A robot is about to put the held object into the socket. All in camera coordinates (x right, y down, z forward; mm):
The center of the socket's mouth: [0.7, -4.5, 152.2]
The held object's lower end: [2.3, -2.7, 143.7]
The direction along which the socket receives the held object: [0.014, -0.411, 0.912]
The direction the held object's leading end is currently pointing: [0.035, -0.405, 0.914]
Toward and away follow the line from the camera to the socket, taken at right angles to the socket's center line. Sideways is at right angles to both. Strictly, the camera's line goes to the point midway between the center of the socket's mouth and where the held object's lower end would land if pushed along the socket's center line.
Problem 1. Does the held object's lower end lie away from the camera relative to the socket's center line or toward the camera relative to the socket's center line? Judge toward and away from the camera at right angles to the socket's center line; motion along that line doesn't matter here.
Toward
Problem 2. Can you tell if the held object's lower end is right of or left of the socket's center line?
Right
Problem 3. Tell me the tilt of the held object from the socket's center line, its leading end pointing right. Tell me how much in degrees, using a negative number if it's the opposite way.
1
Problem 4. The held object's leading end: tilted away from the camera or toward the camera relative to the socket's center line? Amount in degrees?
0 deg
